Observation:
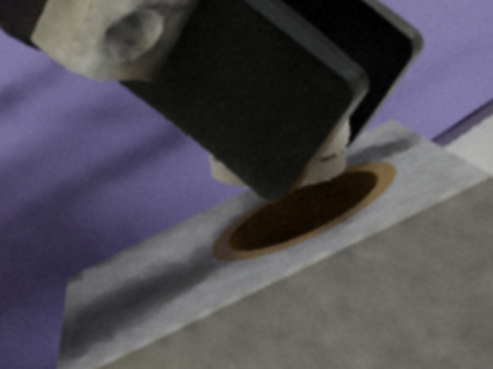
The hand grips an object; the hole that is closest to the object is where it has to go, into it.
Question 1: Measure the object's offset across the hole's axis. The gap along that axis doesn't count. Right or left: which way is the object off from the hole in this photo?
It's off to the left.
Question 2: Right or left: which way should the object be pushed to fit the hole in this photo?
It should be pushed to the right.
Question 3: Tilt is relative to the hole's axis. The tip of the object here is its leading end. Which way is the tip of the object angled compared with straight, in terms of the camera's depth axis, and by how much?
Away from the camera, 3°
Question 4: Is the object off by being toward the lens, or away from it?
Away from the lens, 6.7 mm.
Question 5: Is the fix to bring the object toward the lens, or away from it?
Toward the lens, 6.7 mm.
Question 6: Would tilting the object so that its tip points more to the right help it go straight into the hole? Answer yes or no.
yes
